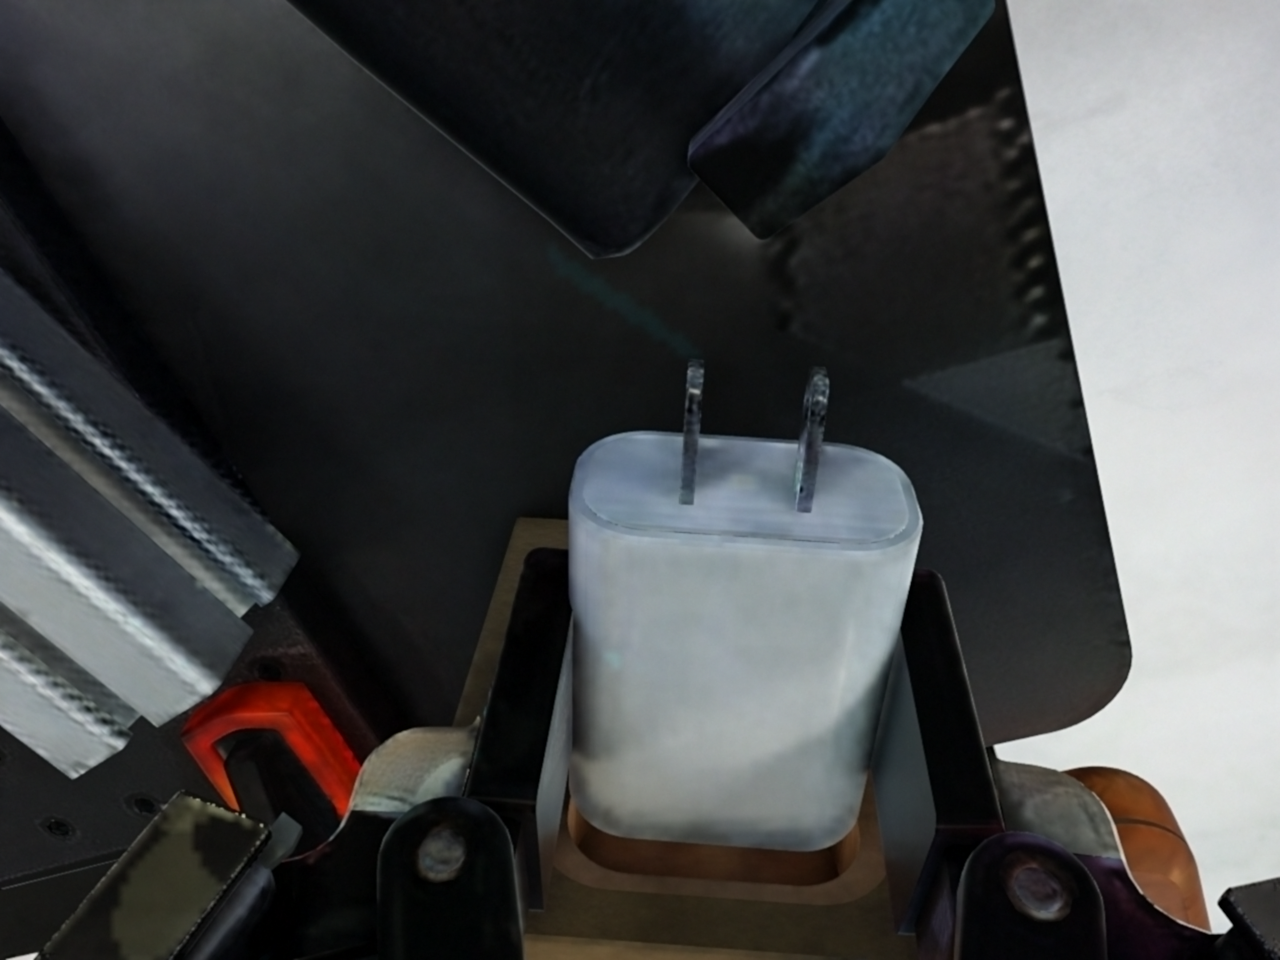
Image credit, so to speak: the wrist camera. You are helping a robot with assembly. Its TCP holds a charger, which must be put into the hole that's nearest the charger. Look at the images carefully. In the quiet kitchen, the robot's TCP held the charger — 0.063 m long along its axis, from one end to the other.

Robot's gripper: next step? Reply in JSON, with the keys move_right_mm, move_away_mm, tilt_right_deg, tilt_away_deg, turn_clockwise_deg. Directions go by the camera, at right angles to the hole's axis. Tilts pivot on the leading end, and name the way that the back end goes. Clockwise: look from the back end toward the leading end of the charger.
{"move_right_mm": 0.3, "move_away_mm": -0.1, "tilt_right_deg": -1, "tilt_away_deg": 1, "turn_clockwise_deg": 0}
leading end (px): (713, 777)
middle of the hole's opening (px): (713, 805)
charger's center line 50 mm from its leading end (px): (746, 464)
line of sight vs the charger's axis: 42.2°
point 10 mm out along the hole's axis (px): (717, 754)
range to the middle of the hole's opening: 14.9 cm
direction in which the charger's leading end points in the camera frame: [-0.04, 0.85, 0.53]
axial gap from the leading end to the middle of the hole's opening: 5.5 mm
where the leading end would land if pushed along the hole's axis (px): (710, 805)
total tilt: 1.2°
